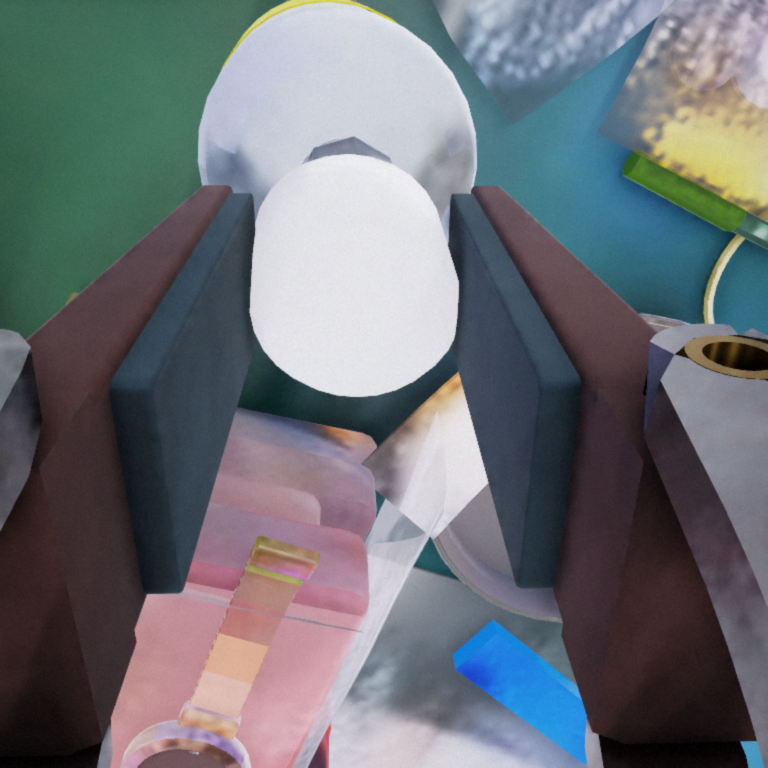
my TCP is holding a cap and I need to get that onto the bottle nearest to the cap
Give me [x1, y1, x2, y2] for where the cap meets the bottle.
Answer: [160, 20, 560, 420]
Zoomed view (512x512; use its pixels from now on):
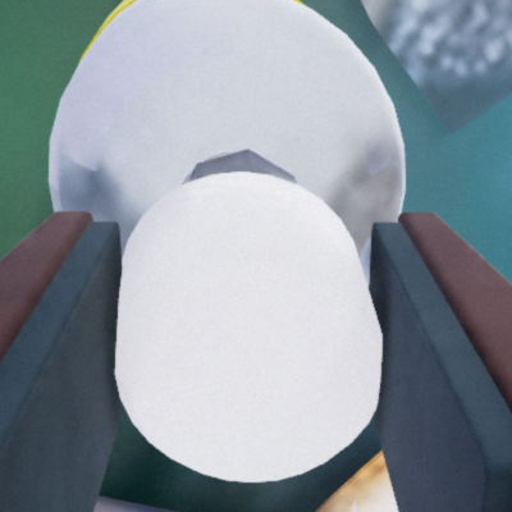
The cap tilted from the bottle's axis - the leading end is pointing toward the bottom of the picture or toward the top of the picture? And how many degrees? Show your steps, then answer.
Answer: Leading end at (242, 289)
10 mm back along its center line: (242, 333)
If it were straight, that would be at (243, 313)
The difference has a component of 20.6 px toward the bottom of the picture
At about 9.04 px/mm, that's 20.6 / 9.04 = 2.3 mm
Its tail end leans asin(2.3 / 10) = 13° that way, so its leading end points toward the top of the picture
Answer: 13° up
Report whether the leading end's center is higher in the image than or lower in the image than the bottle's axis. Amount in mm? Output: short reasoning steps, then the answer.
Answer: Leading end at (242, 289), bottle at (240, 237)
Gap along the axis ≈ 46.3 mm
Pushed straight on, it lands at (238, 214)
Its miss has a component of 23.3 px toward the top of the picture
Scale that way ≈ 6.34 px/mm
Offset = 23.3 / 6.34 = 3.7 mm
Answer: 3.7 mm higher
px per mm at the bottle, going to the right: 6.3
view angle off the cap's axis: 28°
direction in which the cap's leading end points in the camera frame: [-0.04, -0.62, 0.79]
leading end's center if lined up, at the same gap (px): (244, 320)
